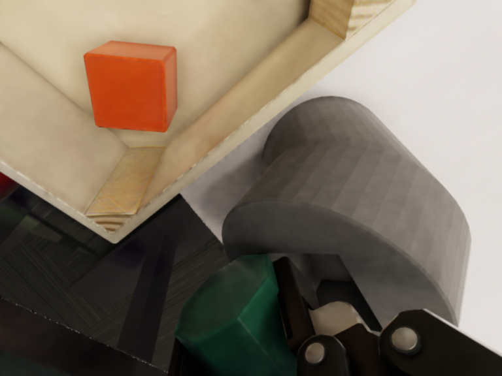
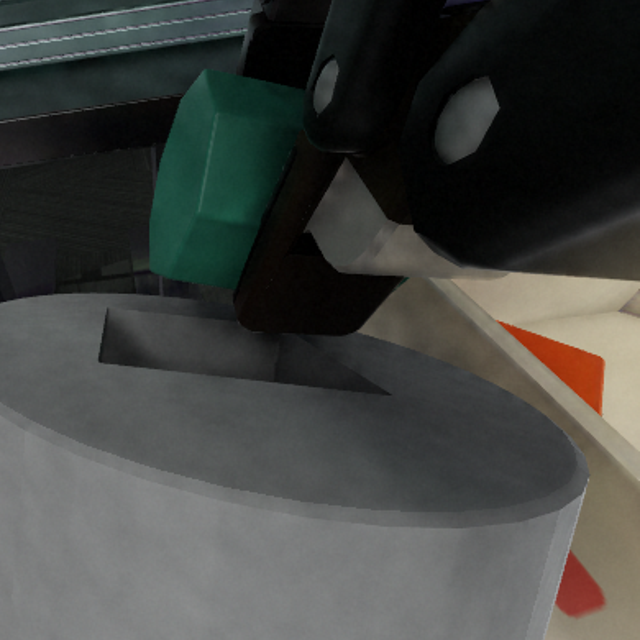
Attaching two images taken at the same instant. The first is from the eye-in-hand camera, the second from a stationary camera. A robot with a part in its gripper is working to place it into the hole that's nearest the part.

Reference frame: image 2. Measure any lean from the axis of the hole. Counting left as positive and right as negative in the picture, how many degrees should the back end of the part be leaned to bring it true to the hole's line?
2.6°
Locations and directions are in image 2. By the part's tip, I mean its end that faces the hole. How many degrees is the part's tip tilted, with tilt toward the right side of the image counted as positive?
-2.6°
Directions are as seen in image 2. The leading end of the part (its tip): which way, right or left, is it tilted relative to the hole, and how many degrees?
Left, 2.6°
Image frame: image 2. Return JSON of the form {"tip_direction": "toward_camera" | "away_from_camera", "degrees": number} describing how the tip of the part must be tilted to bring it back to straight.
{"tip_direction": "away_from_camera", "degrees": 3.9}
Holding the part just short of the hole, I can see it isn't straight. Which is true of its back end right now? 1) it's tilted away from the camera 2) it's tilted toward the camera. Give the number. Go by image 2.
1
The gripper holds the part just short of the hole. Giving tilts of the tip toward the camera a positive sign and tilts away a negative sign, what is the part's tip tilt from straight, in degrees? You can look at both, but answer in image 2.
+3.9°
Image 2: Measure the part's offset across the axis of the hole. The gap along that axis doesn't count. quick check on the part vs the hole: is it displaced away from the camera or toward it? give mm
away from the camera, 9.3 mm
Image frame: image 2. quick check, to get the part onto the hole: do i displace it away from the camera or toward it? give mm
toward the camera, 9.3 mm
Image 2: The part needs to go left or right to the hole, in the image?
Left
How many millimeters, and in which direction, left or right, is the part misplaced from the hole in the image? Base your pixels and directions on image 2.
5.8 mm, right
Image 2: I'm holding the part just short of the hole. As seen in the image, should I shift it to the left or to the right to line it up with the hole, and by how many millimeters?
To the left, 5.8 mm
